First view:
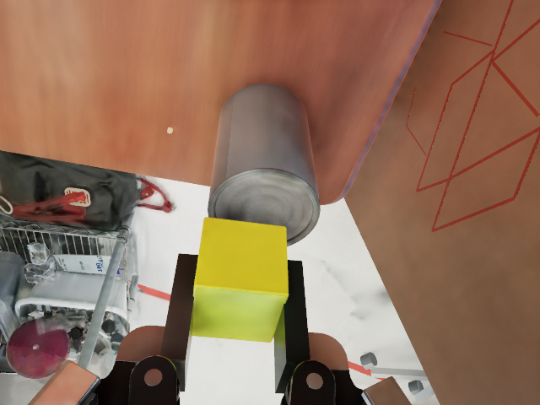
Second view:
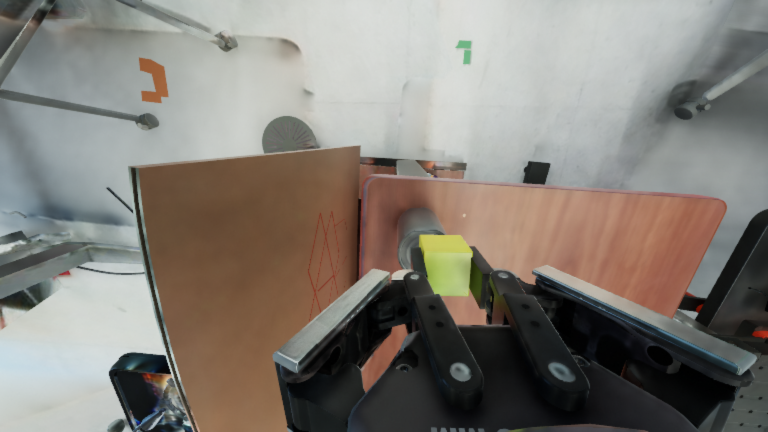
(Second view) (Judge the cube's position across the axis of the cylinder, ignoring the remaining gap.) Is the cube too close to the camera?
Yes.

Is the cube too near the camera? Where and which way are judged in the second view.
Yes

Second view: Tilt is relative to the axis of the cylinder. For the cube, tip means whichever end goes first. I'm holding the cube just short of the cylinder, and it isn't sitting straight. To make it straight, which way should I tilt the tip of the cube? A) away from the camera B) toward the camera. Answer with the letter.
B

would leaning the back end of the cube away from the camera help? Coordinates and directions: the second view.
yes

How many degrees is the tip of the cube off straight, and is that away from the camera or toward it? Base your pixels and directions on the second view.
2°, away from the camera

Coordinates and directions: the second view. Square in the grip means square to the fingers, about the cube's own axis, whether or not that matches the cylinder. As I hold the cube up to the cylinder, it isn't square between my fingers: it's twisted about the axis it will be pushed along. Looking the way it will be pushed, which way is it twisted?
Clockwise

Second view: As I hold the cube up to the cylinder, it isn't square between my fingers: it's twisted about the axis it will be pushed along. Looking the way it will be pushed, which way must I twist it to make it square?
Counterclockwise

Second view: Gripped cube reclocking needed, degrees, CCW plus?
+2°

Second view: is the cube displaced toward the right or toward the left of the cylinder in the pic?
toward the right
